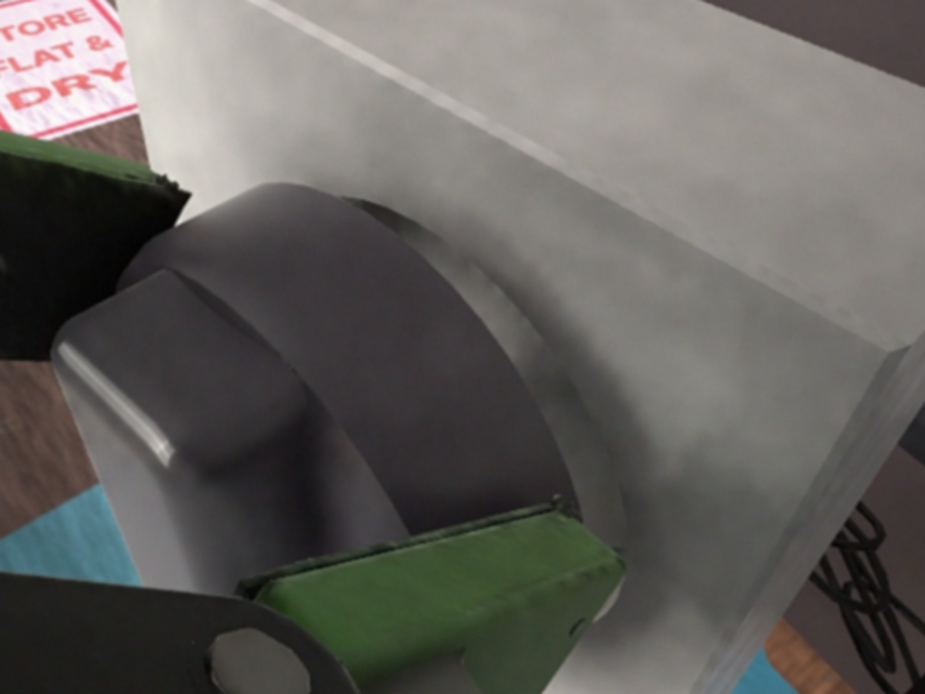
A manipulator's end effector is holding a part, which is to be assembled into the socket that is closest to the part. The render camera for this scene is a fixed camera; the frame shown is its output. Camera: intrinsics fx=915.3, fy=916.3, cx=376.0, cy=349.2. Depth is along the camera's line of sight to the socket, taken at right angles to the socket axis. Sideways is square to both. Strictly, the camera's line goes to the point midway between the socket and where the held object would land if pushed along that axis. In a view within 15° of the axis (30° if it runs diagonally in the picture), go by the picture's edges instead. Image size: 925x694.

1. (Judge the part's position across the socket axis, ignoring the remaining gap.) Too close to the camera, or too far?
Too close.
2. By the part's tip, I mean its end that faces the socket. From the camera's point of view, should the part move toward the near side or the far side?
Toward the far side.
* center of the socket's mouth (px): [418, 425]
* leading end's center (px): [378, 425]
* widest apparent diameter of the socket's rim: 512 px
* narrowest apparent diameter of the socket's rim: 243 px
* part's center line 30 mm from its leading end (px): [162, 580]
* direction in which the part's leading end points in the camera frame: [0.74, -0.49, 0.46]
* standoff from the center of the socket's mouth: 7.8 mm
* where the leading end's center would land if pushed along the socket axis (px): [425, 392]
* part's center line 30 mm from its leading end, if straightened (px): [164, 581]
